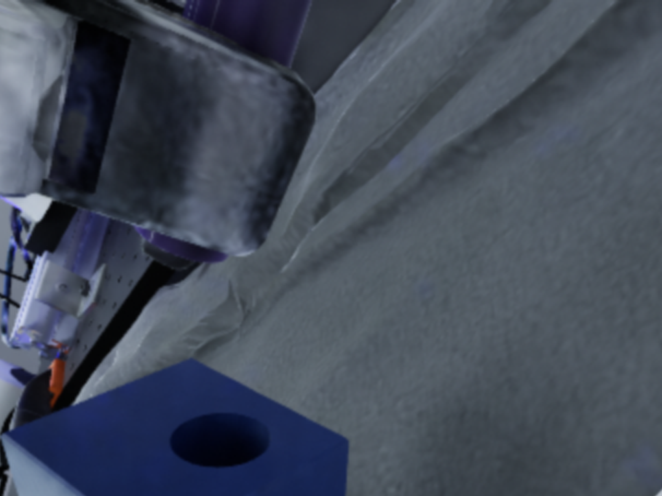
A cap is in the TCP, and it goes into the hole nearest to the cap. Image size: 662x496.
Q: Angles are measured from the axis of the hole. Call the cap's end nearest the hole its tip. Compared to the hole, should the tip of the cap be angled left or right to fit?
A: Right.
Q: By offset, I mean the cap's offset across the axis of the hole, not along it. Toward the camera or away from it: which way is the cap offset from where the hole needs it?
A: Away
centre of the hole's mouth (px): [220, 438]
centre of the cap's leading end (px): [181, 239]
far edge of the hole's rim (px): [218, 413]
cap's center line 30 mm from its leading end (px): [247, 4]
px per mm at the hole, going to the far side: 3.2
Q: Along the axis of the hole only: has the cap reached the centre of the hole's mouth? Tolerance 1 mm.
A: no
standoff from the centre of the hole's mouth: 31.0 mm
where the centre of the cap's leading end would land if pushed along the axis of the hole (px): [198, 421]
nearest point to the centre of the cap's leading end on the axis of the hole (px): [207, 252]
